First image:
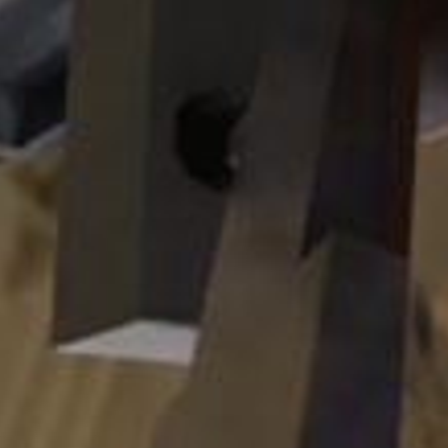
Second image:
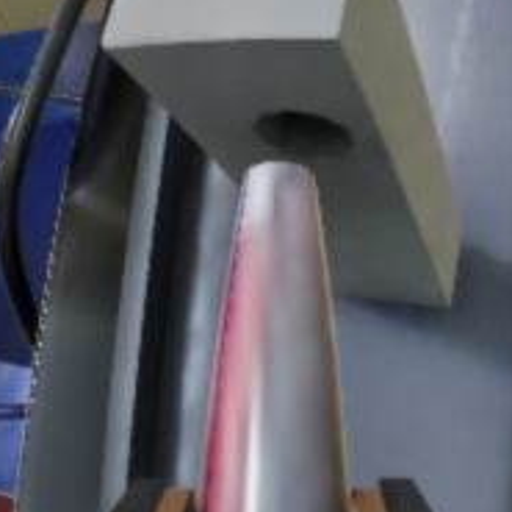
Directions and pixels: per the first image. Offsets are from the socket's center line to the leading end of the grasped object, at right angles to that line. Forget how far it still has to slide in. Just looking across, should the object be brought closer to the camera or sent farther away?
farther away

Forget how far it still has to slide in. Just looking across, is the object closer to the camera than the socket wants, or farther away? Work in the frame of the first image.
closer

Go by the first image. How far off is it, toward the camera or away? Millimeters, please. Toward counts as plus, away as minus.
+1 mm

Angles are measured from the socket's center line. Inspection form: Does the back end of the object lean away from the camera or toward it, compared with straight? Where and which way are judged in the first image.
The back end leans 9° toward the camera.

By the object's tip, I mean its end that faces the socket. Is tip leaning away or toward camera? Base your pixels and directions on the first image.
away

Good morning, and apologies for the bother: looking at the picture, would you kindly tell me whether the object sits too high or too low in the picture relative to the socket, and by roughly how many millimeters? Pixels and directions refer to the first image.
Too low, by 3 mm

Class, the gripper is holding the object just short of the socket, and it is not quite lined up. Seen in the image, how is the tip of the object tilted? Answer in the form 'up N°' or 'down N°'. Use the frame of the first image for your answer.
down 5°

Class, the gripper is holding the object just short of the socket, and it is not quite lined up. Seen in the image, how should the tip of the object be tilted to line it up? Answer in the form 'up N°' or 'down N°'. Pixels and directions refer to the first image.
up 5°
